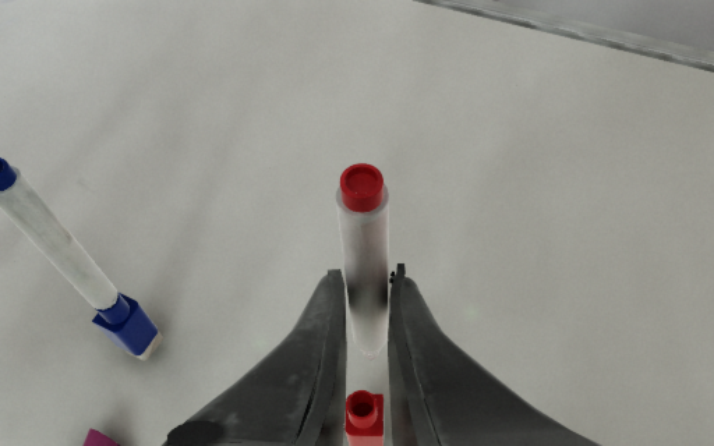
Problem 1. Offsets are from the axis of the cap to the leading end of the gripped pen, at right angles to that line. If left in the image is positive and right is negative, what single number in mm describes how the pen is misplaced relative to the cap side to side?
-4.4 mm
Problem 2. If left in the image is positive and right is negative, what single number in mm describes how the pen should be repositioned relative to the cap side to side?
+4.4 mm
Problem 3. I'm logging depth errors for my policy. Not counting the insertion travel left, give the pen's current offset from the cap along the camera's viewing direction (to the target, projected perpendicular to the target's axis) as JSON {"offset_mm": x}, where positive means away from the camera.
{"offset_mm": 8.7}
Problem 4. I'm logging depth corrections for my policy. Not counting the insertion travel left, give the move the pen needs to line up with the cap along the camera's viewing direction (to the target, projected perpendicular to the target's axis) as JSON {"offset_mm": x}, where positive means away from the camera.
{"offset_mm": -8.7}
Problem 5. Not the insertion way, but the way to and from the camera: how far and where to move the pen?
8.7 mm closer to the camera
